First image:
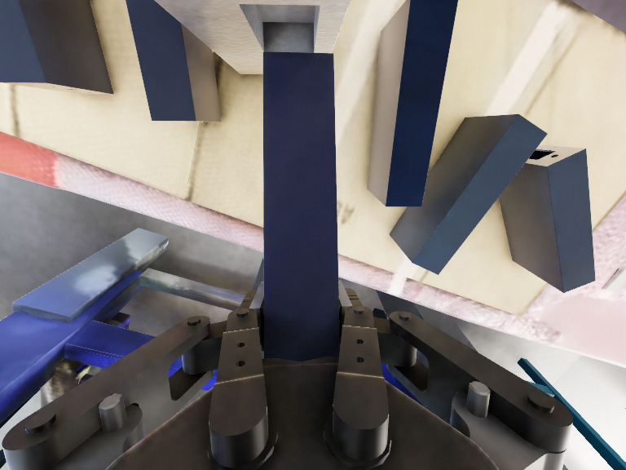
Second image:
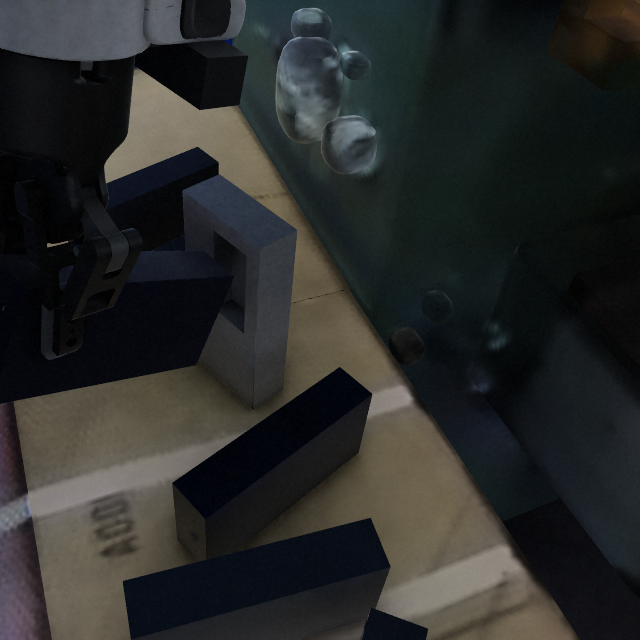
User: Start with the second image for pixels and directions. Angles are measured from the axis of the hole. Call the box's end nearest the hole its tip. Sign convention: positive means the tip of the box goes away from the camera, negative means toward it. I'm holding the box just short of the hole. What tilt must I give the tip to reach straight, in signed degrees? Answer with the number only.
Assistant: -21

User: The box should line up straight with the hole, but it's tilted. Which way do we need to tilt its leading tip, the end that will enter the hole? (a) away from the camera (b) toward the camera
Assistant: b

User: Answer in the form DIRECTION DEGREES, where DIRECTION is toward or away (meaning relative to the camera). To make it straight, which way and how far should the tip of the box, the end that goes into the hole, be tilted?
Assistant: toward 21

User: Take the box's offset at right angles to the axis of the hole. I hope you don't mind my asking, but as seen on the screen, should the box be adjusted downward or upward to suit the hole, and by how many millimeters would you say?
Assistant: Upward, 5.4 mm

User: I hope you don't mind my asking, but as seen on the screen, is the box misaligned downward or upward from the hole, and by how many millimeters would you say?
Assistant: Downward, 5.4 mm

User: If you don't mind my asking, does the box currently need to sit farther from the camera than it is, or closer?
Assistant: farther

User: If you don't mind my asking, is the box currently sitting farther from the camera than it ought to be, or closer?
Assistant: closer

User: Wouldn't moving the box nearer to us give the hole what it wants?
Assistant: No

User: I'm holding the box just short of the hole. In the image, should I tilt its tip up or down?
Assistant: Up

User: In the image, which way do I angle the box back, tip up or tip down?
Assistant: Tip up

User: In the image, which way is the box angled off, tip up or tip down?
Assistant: Tip down
